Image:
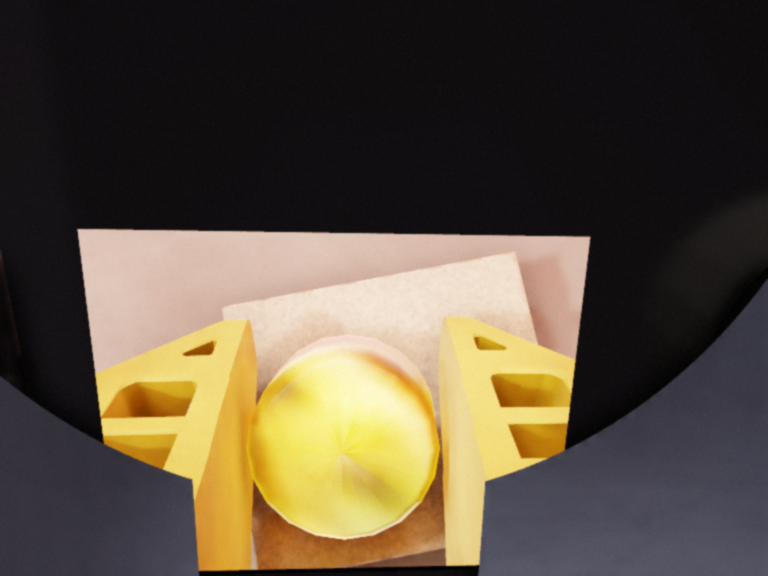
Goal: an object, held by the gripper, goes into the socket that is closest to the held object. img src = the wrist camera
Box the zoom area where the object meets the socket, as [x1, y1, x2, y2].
[140, 216, 500, 576]
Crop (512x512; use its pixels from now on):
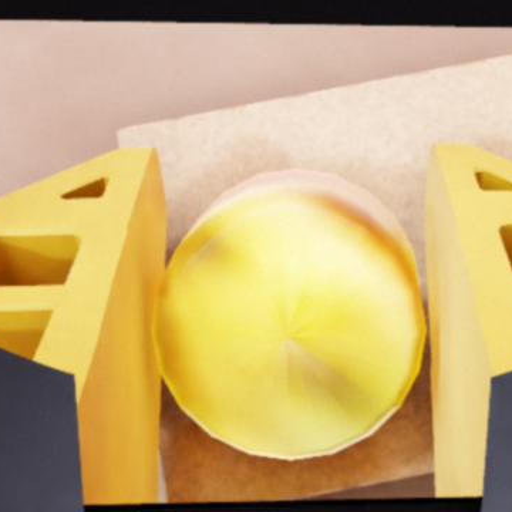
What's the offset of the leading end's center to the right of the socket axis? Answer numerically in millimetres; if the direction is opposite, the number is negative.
-0.1
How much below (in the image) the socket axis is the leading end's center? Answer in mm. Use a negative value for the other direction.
0.2
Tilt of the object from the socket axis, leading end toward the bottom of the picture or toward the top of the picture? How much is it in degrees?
20 degrees up
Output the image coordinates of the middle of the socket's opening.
[302, 286]
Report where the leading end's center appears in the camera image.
[297, 286]
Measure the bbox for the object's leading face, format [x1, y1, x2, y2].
[180, 170, 416, 398]
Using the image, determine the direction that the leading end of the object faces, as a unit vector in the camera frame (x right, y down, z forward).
[0.02, -0.13, 0.99]
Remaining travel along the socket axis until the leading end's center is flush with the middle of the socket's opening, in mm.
Can't tell exactly from nearly end-on: roughly 0 to 12 mm. A look from the side would help.
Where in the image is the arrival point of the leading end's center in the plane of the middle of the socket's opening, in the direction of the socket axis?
[302, 288]
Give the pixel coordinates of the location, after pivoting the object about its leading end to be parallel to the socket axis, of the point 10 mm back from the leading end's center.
[290, 284]
